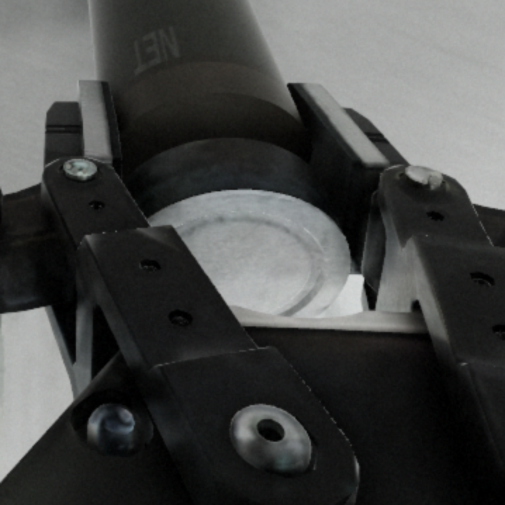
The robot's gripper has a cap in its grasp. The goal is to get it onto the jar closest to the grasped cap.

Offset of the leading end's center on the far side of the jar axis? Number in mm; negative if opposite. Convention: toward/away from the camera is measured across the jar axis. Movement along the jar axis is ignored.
+3.4

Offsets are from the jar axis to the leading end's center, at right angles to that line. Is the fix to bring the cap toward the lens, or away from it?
Toward the lens, 3.4 mm.

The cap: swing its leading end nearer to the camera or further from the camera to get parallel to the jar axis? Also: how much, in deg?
0°

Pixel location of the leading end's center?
(215,218)

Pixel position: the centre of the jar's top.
(207,172)

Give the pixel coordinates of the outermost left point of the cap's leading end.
(110,237)

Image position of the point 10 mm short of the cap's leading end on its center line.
(227,262)

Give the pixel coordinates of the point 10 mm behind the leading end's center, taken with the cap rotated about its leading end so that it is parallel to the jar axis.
(226,262)

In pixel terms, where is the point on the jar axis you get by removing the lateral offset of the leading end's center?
(215,205)

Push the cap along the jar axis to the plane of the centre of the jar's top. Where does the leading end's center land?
(207,184)
